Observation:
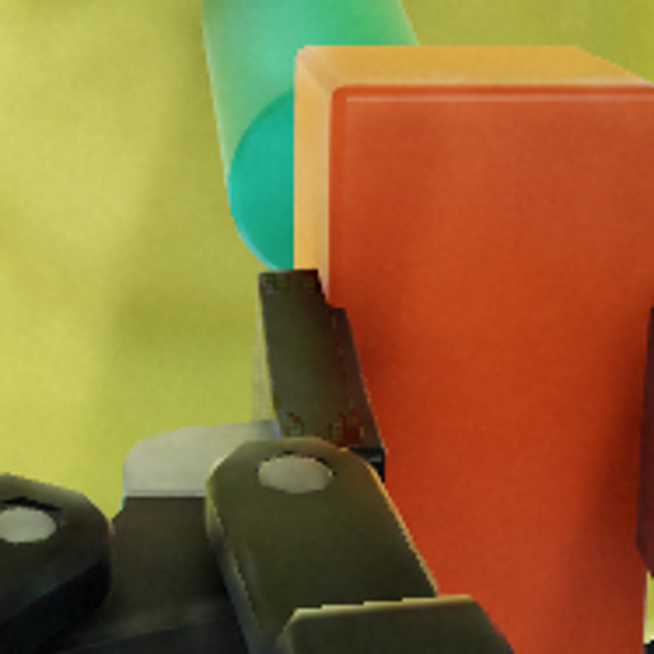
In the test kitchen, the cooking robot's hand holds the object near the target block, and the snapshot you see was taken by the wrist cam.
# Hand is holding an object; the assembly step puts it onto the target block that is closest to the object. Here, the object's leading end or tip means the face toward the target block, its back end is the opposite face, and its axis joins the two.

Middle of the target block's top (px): (349, 188)
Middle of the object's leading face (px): (431, 335)
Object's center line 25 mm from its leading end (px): (479, 411)
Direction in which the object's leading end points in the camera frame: [-0.02, -0.15, 0.99]
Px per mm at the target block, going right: 8.5
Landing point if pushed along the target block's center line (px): (387, 200)
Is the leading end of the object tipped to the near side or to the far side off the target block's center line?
Far side
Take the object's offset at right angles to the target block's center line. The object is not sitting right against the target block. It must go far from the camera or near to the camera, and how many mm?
Near to the camera, by 3.1 mm.
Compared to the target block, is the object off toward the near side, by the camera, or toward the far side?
Toward the far side, 3.1 mm.
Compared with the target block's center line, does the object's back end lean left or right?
Right
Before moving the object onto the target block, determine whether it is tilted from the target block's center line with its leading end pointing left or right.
Left
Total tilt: 15°
